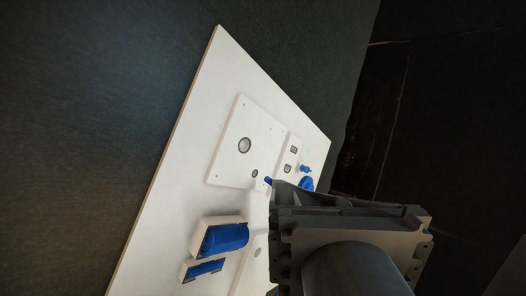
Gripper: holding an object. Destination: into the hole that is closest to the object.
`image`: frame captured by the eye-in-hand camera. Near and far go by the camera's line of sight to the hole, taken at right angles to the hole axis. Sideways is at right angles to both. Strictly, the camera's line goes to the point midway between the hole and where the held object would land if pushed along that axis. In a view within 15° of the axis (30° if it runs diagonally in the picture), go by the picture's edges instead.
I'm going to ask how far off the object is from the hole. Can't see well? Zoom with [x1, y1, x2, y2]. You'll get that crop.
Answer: [220, 120, 320, 220]
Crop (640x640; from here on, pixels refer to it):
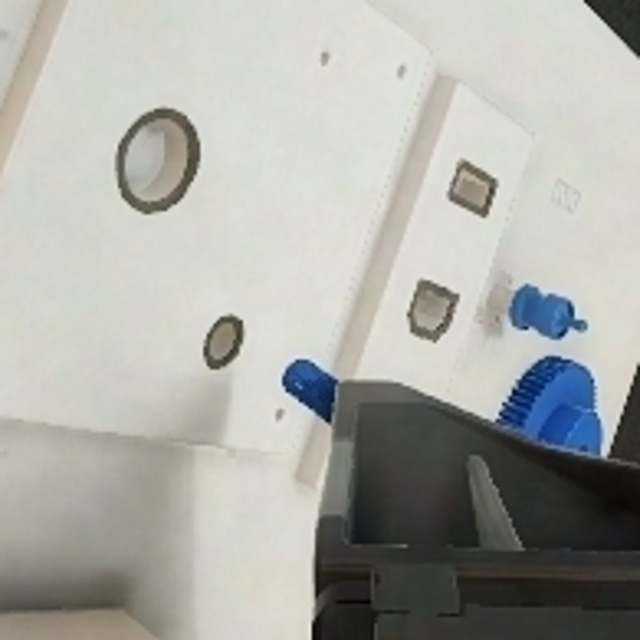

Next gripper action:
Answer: Swing the object's back end 8° up in the image and 9° away from the camera, pivoting on its leading end. Then guide it straight in.
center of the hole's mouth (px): (224, 341)
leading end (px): (297, 375)
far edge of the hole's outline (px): (235, 347)
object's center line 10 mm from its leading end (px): (325, 396)
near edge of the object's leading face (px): (285, 369)
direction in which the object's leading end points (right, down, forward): [-0.56, -0.27, 0.79]
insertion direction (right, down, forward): [-0.72, -0.21, 0.66]

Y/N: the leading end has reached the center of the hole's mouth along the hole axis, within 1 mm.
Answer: no
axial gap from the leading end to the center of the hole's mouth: 22.7 mm
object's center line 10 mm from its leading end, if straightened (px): (333, 392)
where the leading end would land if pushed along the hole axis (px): (224, 342)
